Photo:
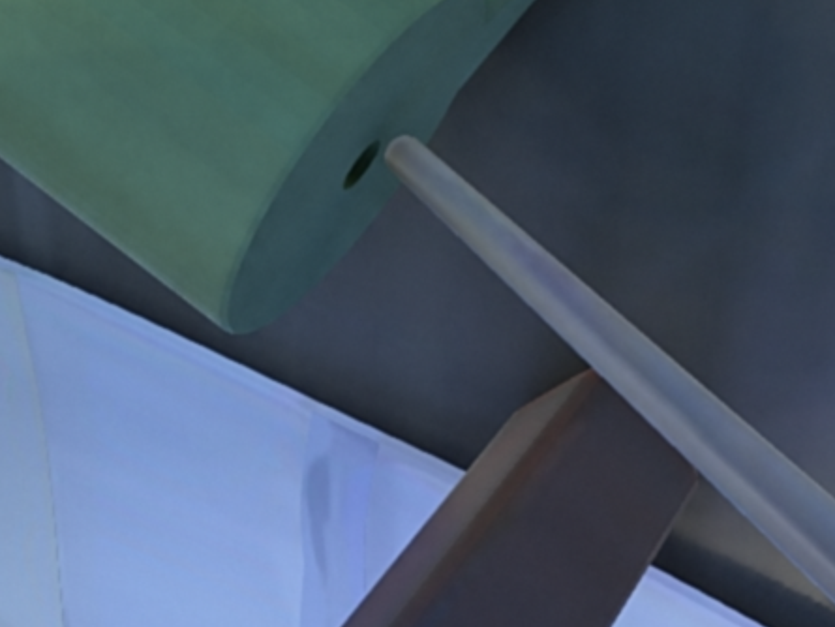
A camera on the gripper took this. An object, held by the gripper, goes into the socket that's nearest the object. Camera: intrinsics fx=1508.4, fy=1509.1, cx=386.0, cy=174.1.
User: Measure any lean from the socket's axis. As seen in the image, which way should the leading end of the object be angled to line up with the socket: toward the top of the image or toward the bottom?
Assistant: bottom
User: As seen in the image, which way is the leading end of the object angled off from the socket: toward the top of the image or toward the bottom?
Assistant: top
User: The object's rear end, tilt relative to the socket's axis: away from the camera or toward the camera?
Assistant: toward
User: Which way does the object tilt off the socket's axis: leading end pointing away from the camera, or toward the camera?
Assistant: away
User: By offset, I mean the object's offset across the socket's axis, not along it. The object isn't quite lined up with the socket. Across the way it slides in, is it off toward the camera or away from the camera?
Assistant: toward
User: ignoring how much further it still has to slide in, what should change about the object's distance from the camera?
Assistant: make it farther
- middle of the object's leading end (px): (391, 144)
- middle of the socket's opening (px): (361, 165)
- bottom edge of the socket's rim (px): (343, 190)
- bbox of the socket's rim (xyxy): [342, 139, 380, 190]
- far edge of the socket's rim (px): (367, 168)
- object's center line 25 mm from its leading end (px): (575, 311)
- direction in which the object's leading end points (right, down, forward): [-0.69, -0.64, 0.35]
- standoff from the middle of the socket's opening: 1.7 mm
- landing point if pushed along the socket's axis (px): (378, 134)
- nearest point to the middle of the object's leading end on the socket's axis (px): (375, 174)
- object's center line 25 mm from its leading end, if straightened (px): (598, 291)
